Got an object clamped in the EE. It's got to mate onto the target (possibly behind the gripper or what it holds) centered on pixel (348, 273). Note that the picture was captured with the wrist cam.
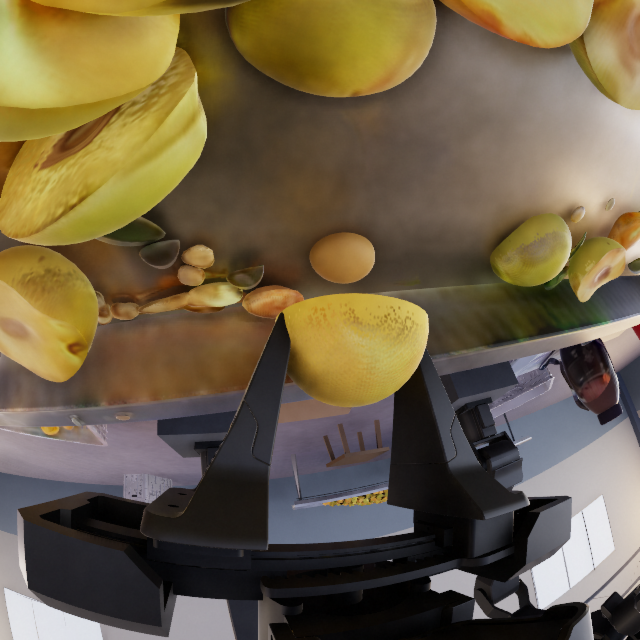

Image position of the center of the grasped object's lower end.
[352, 327]
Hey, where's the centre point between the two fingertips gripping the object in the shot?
[349, 328]
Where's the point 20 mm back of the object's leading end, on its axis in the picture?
[350, 379]
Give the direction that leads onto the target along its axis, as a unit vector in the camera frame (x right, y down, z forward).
[-0.18, -0.81, 0.56]
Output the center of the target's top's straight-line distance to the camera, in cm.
14.6 cm
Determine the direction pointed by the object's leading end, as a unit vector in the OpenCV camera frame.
[0.06, -0.93, 0.36]
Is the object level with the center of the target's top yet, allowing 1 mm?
No
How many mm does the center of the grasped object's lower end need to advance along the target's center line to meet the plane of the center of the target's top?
32.1 mm
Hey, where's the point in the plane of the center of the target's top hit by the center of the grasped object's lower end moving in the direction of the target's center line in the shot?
[334, 267]
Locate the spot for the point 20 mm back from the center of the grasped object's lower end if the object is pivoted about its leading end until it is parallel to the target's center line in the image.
[365, 374]
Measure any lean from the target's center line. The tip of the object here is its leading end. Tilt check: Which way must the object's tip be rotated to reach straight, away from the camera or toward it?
The tip must be rotated 10° away from the camera.
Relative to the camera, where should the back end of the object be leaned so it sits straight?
Toward the camera
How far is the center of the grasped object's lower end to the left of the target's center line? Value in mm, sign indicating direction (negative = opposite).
5.2
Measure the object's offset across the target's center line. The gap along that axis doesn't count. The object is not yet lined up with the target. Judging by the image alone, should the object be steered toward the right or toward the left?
Toward the right
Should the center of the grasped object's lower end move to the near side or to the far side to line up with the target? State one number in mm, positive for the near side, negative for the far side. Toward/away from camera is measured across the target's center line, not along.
-6.7
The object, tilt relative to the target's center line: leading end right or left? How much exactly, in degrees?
17° right
